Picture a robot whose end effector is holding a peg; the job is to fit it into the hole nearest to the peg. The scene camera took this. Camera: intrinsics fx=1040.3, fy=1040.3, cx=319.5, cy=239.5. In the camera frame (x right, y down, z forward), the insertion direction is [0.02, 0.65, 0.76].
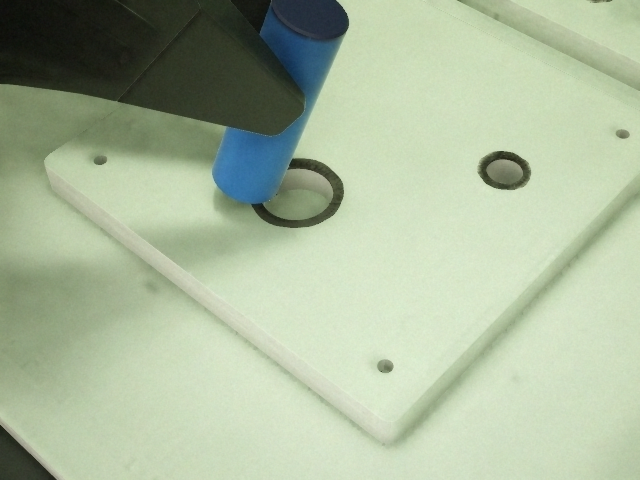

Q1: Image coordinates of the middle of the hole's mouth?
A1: (296, 192)
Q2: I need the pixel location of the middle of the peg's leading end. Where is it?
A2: (245, 178)
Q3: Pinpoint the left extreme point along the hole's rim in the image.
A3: (259, 195)
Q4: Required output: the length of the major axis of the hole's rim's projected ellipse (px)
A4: 73 px
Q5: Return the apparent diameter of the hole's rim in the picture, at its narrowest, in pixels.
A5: 53 px
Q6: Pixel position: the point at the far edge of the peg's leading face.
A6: (243, 154)
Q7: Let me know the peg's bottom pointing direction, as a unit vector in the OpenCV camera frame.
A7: [-0.31, 0.63, 0.71]
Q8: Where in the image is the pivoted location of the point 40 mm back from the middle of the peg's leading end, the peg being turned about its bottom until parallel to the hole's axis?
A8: (229, 40)
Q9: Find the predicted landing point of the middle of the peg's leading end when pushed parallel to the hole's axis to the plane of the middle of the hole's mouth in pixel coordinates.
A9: (247, 196)
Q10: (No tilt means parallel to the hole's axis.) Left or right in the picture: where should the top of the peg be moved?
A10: Left
